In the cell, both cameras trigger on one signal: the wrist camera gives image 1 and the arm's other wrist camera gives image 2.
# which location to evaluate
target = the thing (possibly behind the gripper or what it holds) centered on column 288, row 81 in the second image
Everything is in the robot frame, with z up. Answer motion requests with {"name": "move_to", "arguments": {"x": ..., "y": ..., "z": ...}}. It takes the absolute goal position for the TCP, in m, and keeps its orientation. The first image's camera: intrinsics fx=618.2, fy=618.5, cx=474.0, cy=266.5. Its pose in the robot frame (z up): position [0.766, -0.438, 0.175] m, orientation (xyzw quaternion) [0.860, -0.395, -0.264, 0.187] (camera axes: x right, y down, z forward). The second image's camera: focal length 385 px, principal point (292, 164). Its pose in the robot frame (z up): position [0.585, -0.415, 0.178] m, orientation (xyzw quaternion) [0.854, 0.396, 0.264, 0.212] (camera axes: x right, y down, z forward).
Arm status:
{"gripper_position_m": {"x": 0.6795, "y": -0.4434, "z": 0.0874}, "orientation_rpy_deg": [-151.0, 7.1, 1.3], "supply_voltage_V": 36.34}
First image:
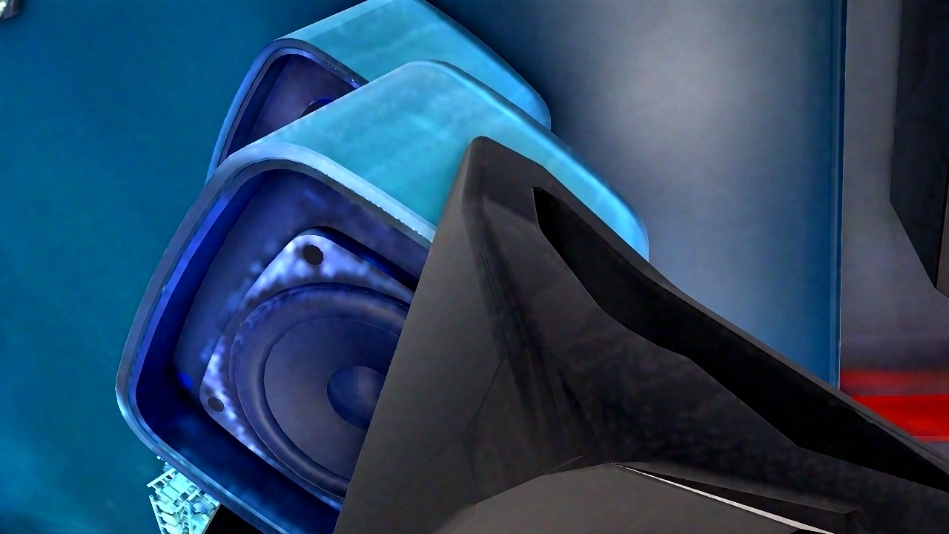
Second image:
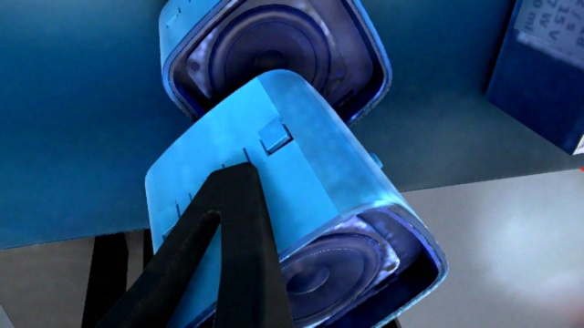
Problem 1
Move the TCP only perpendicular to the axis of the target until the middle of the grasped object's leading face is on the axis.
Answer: {"name": "move_to", "arguments": {"x": 0.6594, "y": -0.4131, "z": 0.0874}}
